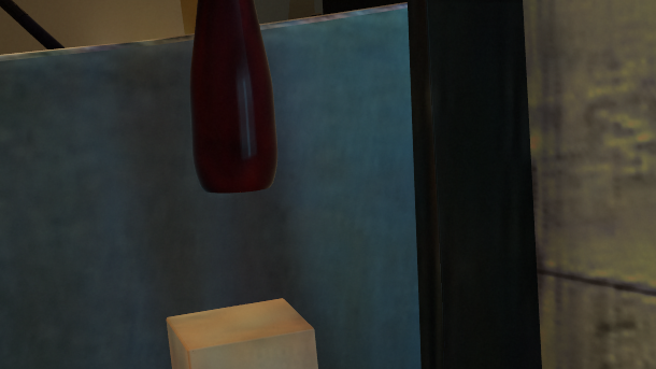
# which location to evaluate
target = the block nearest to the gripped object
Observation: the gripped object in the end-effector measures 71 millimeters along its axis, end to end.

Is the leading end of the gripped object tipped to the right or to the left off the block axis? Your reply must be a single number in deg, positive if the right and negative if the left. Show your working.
Leading end at [237, 188]
30 mm back along its center line: [228, 50]
If it were straight, that would be at [222, 52]
The difference has a component of 6.1 px to the right
At about 4.65 px/mm, that's 6.1 / 4.65 = 1.3 mm
Its upper end leans asin(1.3 / 30) = 2° that way, so its leading end points to the left
Answer: -2

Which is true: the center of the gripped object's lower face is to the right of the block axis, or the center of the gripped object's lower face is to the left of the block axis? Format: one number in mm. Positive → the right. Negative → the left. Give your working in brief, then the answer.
Leading end at [237, 188], block at [237, 322]
Gap along the axis ≈ 30.7 mm
Pushed straight on, it lands at [251, 322]
Its miss has a component of 13.7 px to the right
Scale that way ≈ 4.47 px/mm
Offset = 13.7 / 4.47 = 3.1 mm
Answer: 3.1

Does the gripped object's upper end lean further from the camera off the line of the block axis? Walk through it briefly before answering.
If it were straight, the gripped object would be seen about 78° from end-on
It's seen about 82° from end-on
Its upper end leans 82 - 78 = 4° further from the camera, so its leading end points nearer to the camera
Answer: yes
